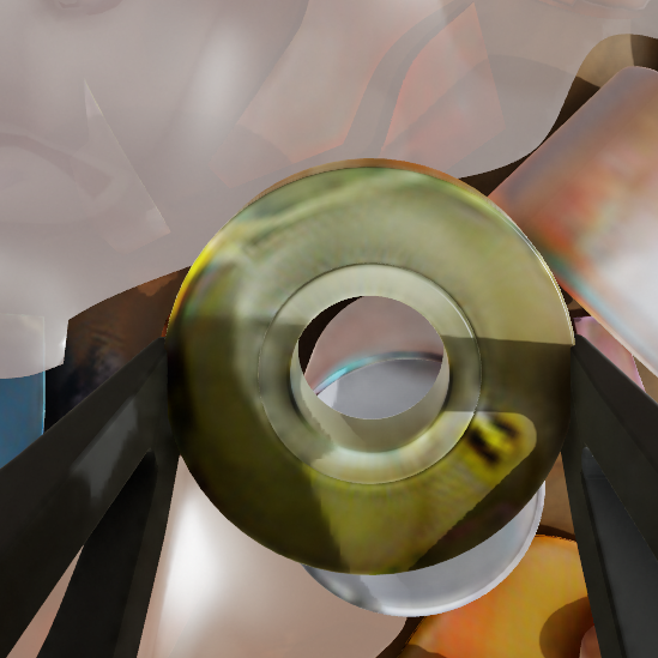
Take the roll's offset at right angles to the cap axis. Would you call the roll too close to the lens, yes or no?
Yes
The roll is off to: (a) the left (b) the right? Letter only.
a
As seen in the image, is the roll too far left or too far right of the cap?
Too far left
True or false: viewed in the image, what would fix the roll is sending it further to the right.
True
